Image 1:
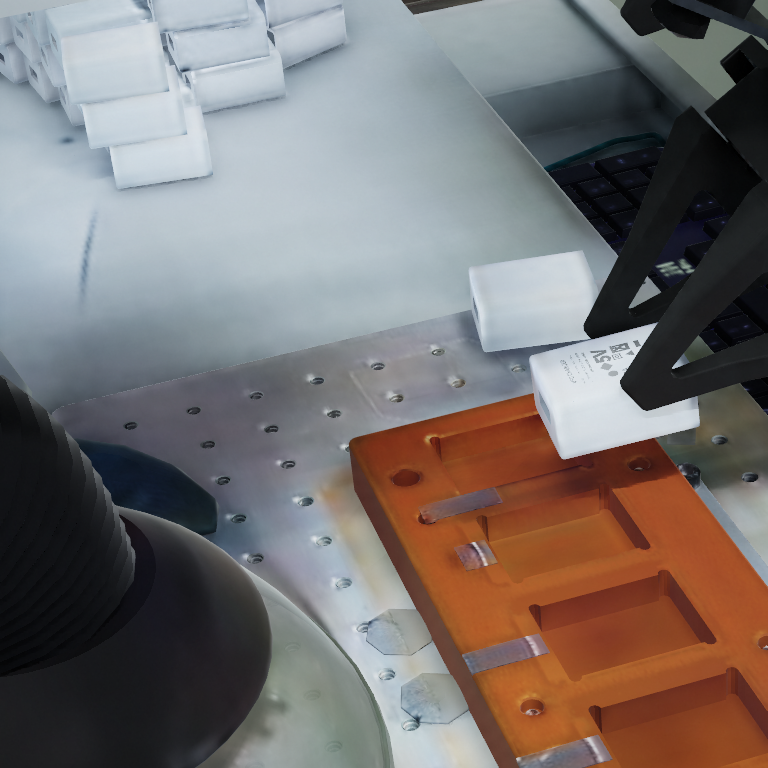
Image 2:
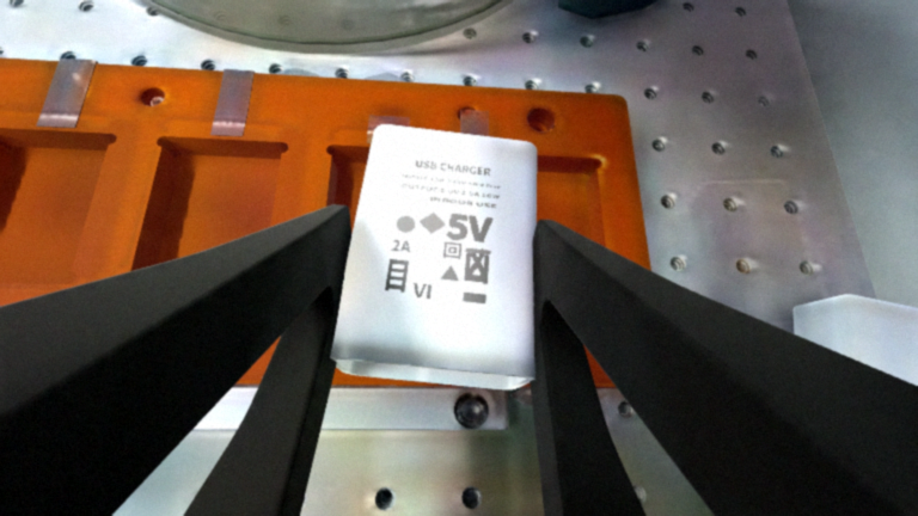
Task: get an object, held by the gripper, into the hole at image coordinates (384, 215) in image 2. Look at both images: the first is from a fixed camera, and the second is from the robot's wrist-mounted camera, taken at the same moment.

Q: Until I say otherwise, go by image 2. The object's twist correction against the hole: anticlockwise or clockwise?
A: The twist correction is anticlockwise.
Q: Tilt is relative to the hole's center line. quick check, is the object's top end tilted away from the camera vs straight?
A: yes
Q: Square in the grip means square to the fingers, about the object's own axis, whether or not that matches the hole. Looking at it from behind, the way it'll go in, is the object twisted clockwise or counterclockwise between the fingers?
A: clockwise
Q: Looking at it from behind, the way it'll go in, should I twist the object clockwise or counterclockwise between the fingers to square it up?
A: counterclockwise
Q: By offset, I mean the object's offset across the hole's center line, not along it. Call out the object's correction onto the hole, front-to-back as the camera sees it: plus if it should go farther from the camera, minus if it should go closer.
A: +27.7 mm
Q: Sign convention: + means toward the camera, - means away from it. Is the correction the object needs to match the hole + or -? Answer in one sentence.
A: The correction is -.
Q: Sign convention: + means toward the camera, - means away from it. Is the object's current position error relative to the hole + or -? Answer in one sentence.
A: The error is +.
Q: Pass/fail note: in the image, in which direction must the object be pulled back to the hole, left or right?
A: Left
